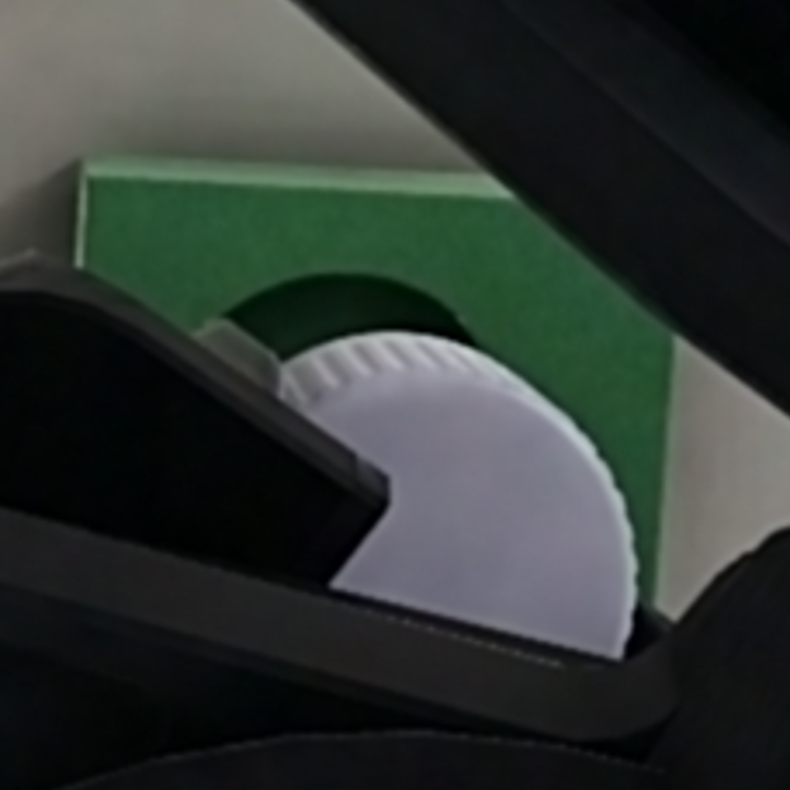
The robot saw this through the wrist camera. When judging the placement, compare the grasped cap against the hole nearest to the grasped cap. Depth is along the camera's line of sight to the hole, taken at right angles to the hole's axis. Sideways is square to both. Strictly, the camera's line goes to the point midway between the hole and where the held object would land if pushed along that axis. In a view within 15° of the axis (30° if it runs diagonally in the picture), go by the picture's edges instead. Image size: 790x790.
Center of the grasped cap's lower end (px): (385, 535)
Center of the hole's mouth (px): (337, 457)
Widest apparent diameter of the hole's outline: 376 px
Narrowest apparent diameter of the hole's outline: 359 px
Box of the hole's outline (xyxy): [151, 272, 519, 640]
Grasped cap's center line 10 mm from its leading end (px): (404, 564)
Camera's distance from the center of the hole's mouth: 20.1 cm
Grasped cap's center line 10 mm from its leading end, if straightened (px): (406, 568)
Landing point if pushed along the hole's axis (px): (339, 461)
